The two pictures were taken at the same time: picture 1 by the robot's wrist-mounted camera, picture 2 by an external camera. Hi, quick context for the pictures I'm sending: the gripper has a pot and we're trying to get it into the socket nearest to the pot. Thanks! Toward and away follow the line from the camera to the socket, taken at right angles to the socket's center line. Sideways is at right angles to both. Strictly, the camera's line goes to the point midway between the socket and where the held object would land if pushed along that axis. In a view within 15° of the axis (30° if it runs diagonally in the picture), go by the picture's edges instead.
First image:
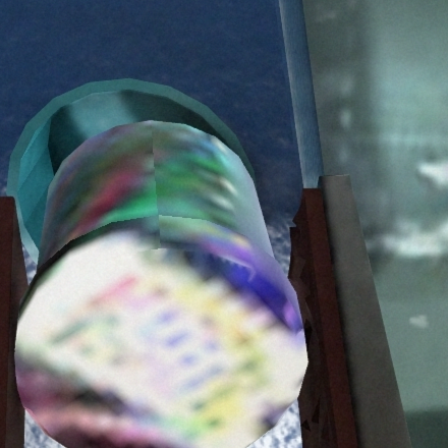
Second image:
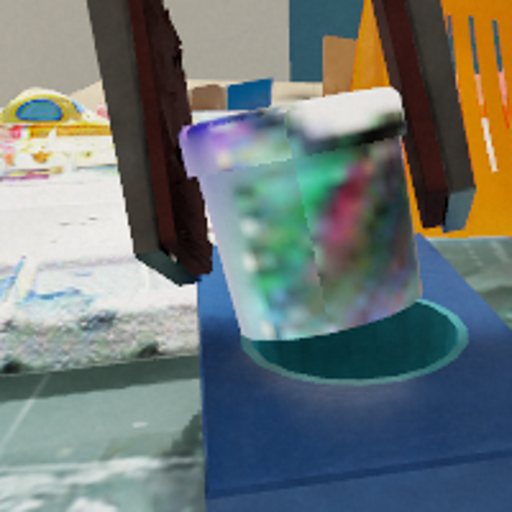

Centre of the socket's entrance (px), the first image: [130, 199]
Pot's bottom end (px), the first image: [151, 211]
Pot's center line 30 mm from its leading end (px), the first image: [161, 367]
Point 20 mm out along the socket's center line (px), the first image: [101, 268]
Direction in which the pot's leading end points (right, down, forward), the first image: [-0.05, -0.51, 0.86]
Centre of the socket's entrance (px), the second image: [355, 331]
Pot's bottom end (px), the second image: [332, 309]
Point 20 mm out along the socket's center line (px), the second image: [355, 206]
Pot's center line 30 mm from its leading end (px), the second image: [291, 114]
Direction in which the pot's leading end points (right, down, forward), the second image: [0.19, 0.97, 0.12]
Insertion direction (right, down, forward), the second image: [-0.02, 0.96, 0.28]
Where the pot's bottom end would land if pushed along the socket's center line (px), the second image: [332, 332]
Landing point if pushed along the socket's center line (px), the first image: [156, 199]
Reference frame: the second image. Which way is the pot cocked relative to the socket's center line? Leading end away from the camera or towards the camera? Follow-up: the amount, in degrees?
Towards, 10 degrees
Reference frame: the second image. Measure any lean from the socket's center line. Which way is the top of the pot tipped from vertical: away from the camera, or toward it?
away
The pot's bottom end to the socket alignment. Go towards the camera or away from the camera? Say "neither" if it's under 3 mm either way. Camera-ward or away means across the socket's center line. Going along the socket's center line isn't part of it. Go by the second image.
neither
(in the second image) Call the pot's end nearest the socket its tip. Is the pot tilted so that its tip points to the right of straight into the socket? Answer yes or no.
yes
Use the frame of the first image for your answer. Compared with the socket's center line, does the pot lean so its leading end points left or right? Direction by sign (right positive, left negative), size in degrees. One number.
-14
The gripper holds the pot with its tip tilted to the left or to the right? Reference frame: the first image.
The tip is tilted to the left.
